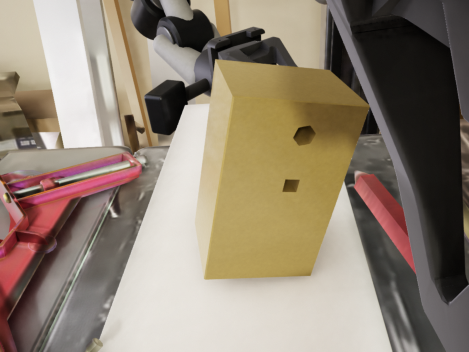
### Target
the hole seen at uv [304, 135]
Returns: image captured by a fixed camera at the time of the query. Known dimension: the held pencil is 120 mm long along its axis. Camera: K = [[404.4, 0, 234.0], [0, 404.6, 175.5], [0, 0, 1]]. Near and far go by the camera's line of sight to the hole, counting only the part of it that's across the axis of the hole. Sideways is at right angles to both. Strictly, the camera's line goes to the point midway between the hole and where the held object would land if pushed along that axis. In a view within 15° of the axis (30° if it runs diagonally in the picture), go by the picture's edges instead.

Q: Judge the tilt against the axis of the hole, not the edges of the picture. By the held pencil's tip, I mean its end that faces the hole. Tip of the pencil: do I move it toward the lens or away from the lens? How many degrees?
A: Toward the lens, 9°
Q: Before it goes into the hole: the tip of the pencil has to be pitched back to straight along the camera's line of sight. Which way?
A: Toward the lens
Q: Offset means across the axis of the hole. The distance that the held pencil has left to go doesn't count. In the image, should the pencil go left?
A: Yes
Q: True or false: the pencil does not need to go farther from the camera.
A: True
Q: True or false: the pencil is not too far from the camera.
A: False
